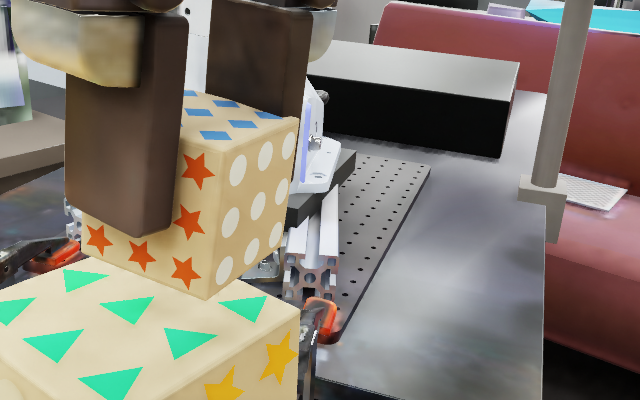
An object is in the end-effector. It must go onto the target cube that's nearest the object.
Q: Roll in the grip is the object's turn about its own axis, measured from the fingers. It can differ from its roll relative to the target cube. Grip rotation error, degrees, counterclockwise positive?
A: +11°
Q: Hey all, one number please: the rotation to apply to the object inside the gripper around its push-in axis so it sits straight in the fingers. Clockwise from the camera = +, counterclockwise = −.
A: 11°
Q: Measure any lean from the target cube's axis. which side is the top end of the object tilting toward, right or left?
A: right
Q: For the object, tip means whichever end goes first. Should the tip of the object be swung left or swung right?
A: It should be swung right.
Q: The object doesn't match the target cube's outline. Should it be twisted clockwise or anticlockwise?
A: clockwise
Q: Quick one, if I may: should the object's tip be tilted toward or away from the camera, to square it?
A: Toward
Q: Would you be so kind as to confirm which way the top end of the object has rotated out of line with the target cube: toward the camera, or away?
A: Toward
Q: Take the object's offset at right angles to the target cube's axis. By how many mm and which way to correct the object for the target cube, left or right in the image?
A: 12.4 mm left
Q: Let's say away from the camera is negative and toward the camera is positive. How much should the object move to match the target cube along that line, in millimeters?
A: -7.1 mm
